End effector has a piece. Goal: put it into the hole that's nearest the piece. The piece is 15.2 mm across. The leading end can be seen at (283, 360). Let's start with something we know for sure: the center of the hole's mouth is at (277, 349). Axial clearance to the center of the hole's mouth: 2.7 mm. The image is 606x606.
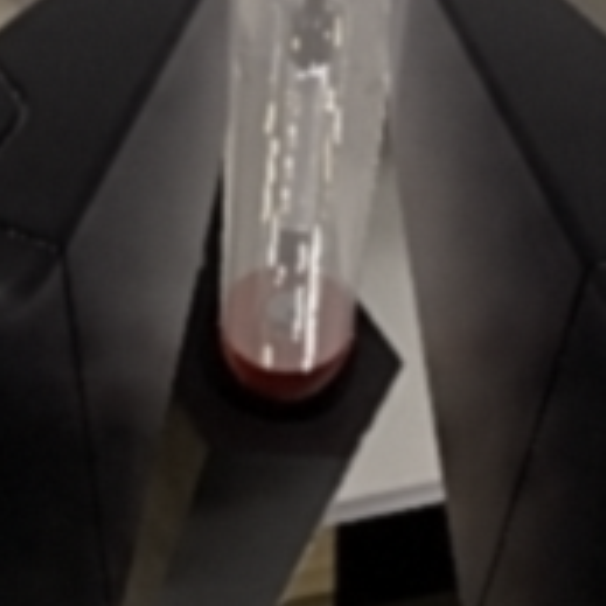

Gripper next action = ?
Swing the piece's rear end 10° to the right and 3° further from the camera, pivoting on its leading end. Shift the piece 3.2 mm further from the camera. Then guide it straight in.
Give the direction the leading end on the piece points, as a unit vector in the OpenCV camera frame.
[-0.10, 0.76, 0.65]
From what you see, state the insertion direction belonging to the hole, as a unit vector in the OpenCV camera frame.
[-0.27, 0.73, 0.63]
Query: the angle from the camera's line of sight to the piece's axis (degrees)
35°
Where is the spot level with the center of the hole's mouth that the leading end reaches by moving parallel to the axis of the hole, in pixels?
(278, 373)
